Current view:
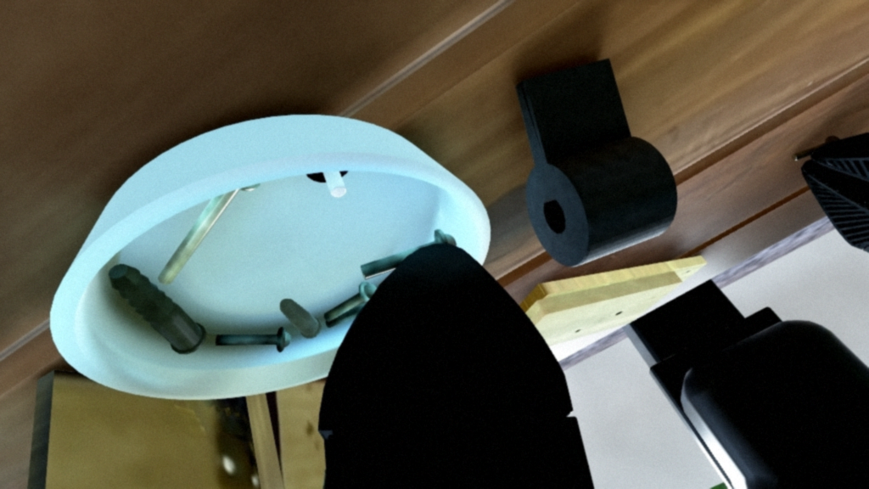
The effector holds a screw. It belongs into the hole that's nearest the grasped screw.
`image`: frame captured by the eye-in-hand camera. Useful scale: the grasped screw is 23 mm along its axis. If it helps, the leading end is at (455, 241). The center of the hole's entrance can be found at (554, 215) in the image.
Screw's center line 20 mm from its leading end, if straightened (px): (374, 269)
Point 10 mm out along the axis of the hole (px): (518, 227)
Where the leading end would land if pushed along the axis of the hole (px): (552, 208)
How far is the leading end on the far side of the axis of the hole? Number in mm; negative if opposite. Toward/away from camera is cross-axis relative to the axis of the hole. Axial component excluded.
-0.4
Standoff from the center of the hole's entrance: 26.5 mm
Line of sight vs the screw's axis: 73 degrees
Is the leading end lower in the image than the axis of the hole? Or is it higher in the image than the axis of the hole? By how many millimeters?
Higher, 1.7 mm
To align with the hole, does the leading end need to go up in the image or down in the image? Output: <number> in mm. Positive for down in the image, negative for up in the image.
1.7
